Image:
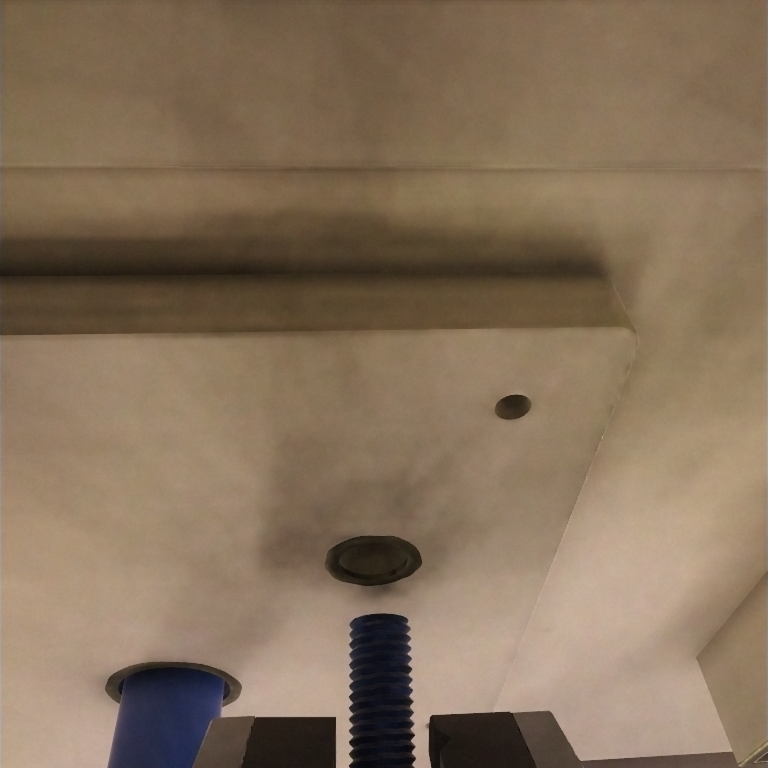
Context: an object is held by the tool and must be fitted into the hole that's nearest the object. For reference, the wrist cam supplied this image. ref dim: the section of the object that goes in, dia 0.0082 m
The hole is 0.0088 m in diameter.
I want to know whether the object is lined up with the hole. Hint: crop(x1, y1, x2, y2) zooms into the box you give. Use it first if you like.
crop(230, 458, 540, 768)
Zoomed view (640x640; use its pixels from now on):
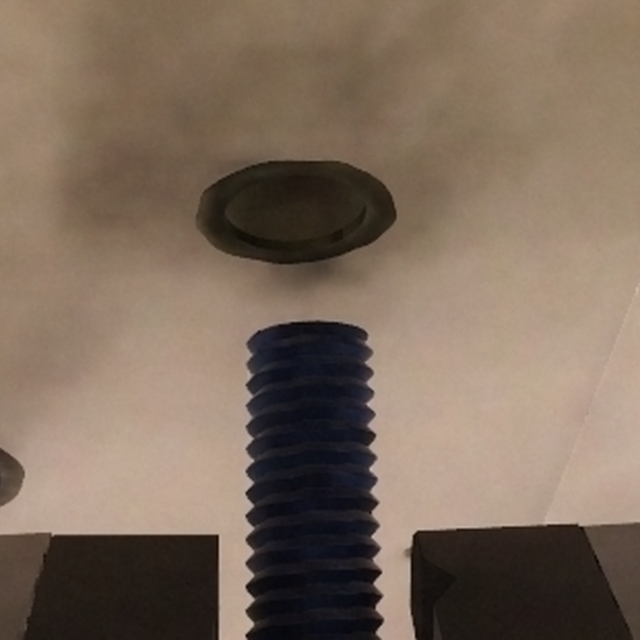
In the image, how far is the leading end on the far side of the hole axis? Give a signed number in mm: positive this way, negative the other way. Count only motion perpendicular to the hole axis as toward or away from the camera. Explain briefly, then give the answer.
Leading end at (309, 338), hole at (295, 214)
Gap along the axis ≈ 4.0 mm
Pushed straight in, it lands at (305, 282)
Its miss has a component of 68.3 px away from the camera
Scale that way ≈ 7.82 px/mm
Offset = 68.3 / 7.82 = 8.7 mm
=> +8.7
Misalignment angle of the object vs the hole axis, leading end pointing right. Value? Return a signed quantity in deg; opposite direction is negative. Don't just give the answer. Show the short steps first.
Leading end at (309, 338)
10 mm back along its center line: (313, 505)
If it were straight, that would be at (319, 495)
The difference has a component of 6.5 px left
At about 16.45 px/mm, that's 6.5 / 16.45 = 0.4 mm
Its back end leans asin(0.4 / 10) = 2° that way, so its leading end points right
=> +2
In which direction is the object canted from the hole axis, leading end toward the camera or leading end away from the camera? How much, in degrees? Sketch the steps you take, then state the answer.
If it were straight, the object would be seen about 64° from end-on
It's seen about 75° from end-on
Its back end leans 75 - 64 = 11° away from the camera, so its leading end points toward the camera
=> 11° toward
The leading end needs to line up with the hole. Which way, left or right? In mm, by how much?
0.4 mm left
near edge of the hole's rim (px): (292, 175)
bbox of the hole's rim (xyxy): [224, 175, 364, 250]
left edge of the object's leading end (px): (245, 340)
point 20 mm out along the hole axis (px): (316, 548)
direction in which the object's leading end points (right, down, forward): [-0.03, -0.83, 0.56]
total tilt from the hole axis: 11°
